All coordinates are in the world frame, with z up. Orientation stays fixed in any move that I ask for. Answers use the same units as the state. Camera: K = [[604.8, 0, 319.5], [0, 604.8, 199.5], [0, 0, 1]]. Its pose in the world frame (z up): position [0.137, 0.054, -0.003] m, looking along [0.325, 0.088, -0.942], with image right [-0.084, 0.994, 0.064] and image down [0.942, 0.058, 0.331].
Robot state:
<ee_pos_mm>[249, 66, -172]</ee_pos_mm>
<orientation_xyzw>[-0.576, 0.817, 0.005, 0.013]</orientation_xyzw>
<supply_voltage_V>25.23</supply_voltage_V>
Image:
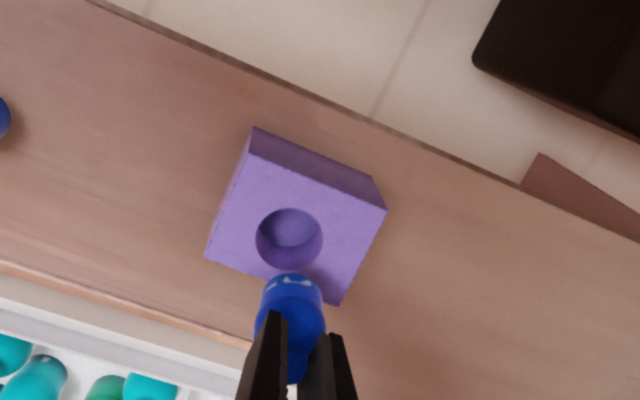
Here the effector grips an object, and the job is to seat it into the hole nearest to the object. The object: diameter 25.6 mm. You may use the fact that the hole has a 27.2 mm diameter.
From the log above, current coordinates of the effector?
[249, 66, -172]
